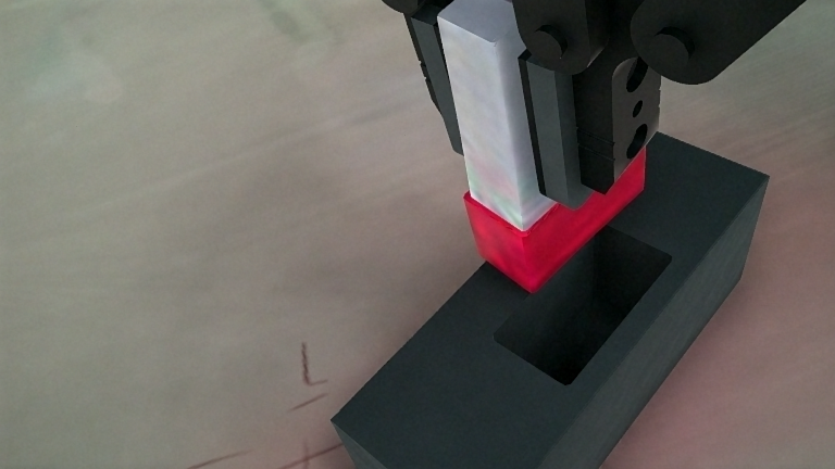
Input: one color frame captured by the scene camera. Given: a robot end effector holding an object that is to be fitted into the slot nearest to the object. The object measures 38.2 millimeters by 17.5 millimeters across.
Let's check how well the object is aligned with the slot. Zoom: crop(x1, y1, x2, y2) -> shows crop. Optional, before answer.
crop(330, 0, 790, 460)
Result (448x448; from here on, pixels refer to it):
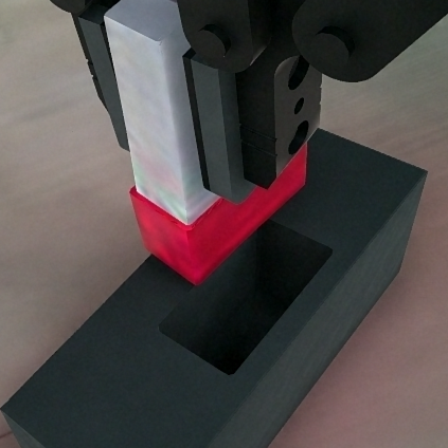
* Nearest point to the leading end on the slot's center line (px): (247, 279)

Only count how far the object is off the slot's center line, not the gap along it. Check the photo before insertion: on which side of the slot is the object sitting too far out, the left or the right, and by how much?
The left, 4.8 mm

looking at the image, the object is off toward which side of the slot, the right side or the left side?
the left side
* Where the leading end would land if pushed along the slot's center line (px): (225, 224)

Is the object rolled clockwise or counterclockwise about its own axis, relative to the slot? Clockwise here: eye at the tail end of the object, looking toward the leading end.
Clockwise

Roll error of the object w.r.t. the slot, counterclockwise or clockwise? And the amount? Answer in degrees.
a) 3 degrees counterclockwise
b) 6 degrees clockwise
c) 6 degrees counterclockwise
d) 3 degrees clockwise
b
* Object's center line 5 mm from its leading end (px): (223, 201)

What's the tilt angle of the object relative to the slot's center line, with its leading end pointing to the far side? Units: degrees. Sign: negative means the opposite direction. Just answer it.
+4
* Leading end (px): (225, 215)
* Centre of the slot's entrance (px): (246, 288)
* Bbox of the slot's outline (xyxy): [155, 213, 335, 377]
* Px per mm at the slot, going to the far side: 3.7

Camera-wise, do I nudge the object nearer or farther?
nearer

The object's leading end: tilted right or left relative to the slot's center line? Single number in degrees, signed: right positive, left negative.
+3
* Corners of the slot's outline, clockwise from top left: (260, 213), (335, 250), (230, 377), (155, 328)
